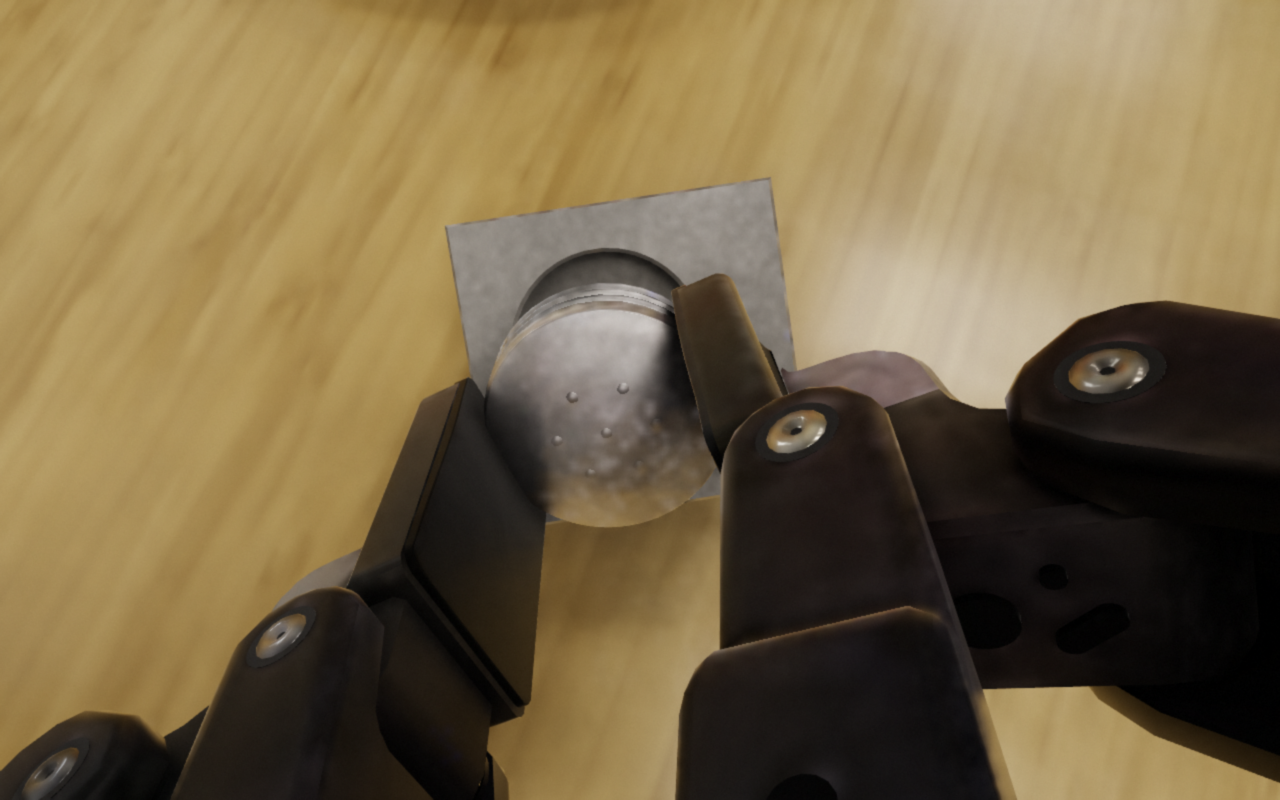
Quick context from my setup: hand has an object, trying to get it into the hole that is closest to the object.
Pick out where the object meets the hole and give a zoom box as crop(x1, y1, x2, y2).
crop(270, 110, 790, 630)
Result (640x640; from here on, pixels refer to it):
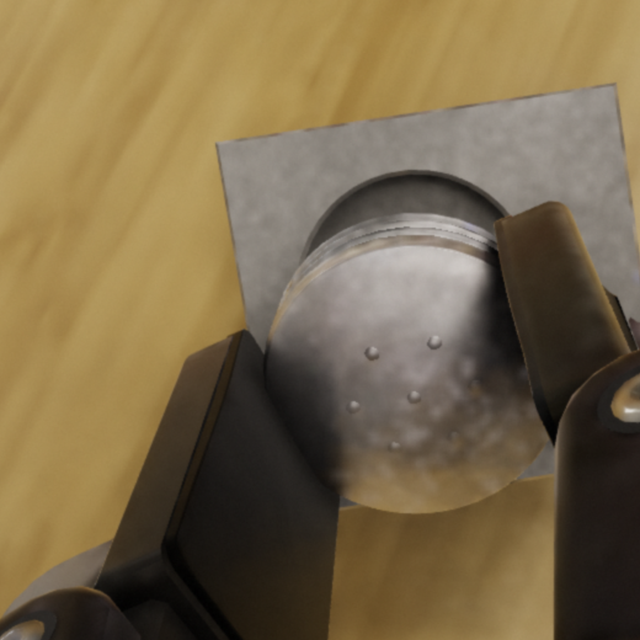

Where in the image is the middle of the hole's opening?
[417, 292]

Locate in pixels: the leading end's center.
[416, 351]

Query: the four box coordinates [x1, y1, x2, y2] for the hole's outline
[295, 169, 537, 413]

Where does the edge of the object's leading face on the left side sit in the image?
[271, 350]

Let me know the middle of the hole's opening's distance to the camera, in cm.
13.6 cm

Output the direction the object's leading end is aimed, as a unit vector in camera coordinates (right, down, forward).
[-0.02, -0.42, 0.91]

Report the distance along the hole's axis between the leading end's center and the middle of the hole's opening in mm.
Can't tell exactly from nearly end-on: roughly 24 to 38 mm. A look from the side would settle it.

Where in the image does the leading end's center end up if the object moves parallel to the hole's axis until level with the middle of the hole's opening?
[415, 334]

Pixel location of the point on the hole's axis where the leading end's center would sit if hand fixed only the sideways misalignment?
[418, 298]

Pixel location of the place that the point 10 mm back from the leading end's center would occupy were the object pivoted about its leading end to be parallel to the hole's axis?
[416, 359]

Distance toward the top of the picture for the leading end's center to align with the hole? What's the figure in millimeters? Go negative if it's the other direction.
5.6

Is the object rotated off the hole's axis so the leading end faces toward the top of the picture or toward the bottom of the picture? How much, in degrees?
20 degrees up
